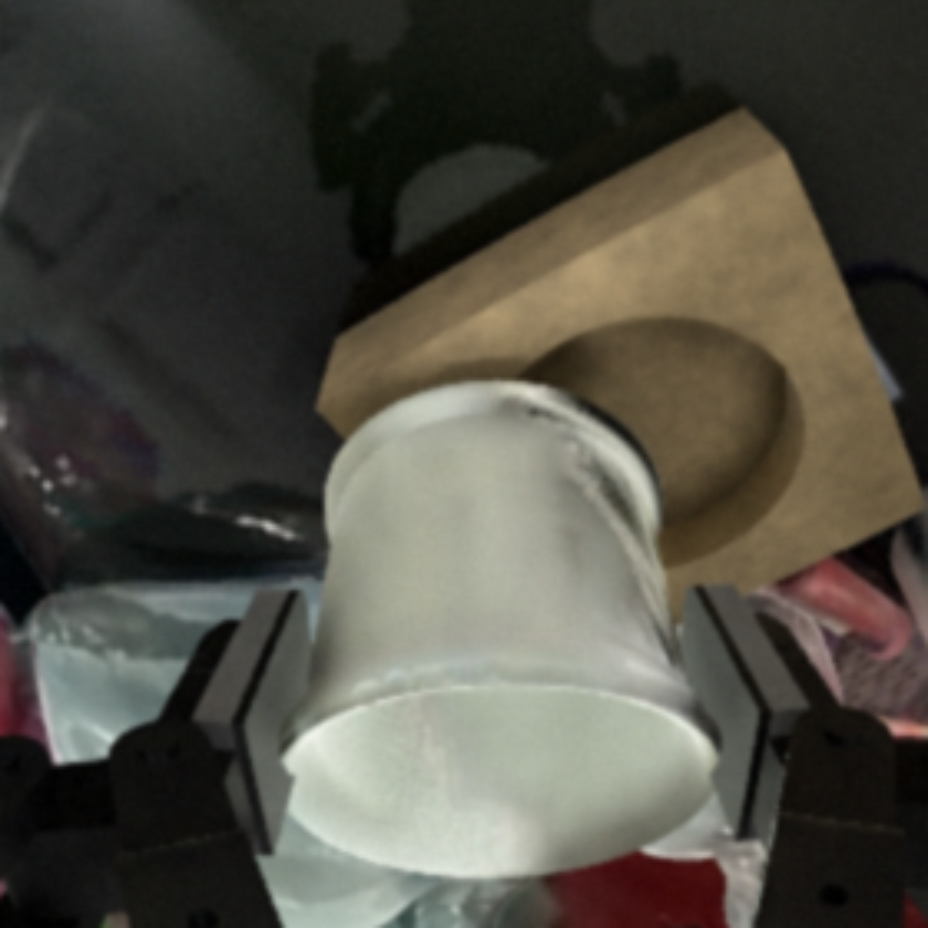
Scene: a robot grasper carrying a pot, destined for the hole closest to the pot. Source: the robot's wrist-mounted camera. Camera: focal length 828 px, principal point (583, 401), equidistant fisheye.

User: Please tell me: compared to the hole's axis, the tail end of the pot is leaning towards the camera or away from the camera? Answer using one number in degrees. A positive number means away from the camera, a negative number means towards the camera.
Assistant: +2
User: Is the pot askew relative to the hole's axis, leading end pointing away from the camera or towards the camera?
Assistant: towards
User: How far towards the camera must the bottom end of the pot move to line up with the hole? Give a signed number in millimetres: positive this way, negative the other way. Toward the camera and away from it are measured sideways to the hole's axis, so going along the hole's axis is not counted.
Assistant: +2
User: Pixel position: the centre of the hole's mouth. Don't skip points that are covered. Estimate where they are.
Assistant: (645, 461)
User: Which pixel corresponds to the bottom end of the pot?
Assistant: (494, 511)
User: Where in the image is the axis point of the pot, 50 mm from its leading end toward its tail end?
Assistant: (497, 739)
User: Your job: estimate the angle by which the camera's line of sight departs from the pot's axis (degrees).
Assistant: 45 degrees
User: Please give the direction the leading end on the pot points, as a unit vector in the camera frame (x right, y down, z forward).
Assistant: [-0.08, -0.60, 0.80]
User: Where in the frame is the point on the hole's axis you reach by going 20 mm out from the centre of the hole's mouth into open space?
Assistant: (662, 531)
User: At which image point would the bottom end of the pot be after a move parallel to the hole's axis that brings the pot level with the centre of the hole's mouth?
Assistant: (493, 487)
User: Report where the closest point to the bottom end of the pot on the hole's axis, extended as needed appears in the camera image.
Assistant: (651, 484)
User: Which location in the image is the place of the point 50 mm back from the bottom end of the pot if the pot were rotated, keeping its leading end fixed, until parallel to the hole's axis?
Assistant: (500, 733)
